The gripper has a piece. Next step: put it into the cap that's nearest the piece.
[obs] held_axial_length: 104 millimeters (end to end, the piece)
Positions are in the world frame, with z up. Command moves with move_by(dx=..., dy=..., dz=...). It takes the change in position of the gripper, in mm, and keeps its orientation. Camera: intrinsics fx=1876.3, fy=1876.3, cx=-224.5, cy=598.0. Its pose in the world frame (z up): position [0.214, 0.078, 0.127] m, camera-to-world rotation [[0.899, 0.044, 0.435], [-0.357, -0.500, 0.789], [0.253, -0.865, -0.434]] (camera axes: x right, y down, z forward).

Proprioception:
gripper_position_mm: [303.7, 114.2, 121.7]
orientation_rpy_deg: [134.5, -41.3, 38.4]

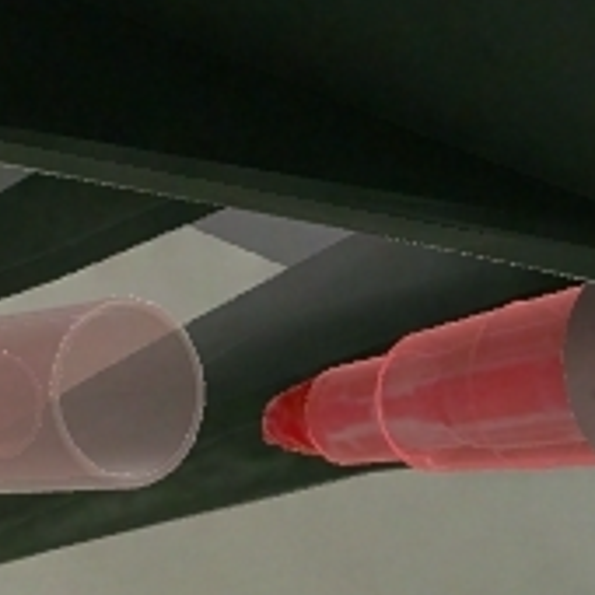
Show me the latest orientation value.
[134.5, -41.3, 38.4]
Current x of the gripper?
303.7
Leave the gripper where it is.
move_by(dx=0.0, dy=0.0, dz=0.0)
